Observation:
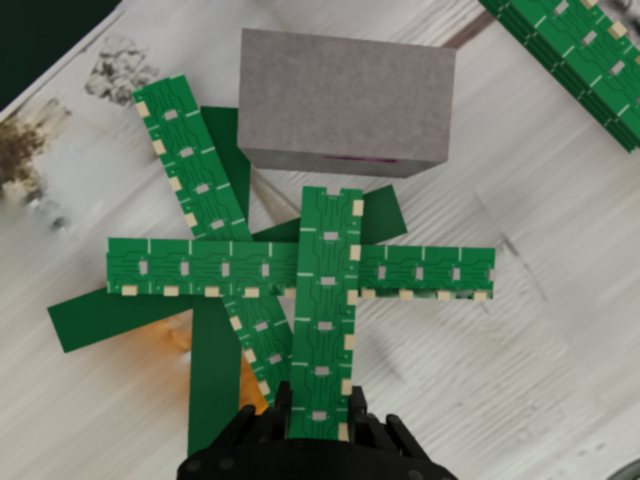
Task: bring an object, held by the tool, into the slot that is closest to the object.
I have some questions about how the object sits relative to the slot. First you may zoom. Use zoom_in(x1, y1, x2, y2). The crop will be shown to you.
zoom_in(220, 140, 510, 430)
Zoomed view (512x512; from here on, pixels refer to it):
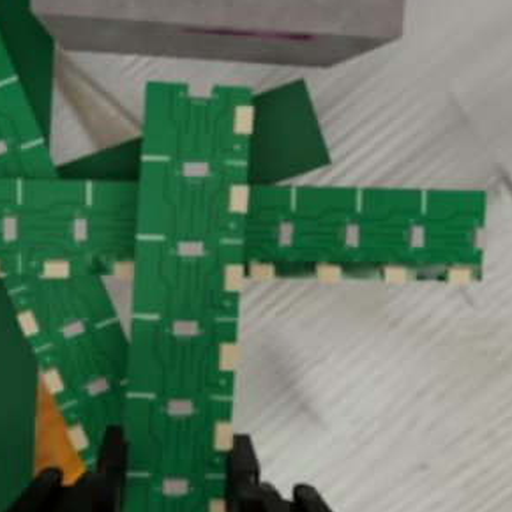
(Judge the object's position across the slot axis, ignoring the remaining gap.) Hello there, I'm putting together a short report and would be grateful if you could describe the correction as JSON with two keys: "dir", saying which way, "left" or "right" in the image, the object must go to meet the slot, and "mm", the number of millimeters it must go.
{"dir": "right", "mm": 12}
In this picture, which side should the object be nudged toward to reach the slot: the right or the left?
It should be nudged toward the right.
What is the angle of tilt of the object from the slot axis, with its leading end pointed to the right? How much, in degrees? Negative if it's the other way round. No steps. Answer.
0
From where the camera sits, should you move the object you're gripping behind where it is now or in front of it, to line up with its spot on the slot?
In front
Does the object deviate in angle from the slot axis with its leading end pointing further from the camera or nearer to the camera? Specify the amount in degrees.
3° further
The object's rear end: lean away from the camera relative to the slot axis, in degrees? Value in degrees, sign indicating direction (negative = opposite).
-3
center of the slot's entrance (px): [248, 33]
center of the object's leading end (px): [199, 83]
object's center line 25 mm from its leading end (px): [194, 170]
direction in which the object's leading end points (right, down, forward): [0.06, -1.00, 0.01]
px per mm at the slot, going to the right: 3.9
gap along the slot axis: 12 mm
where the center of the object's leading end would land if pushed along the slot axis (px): [202, 42]
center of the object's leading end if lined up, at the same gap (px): [245, 78]
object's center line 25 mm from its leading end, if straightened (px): [194, 170]
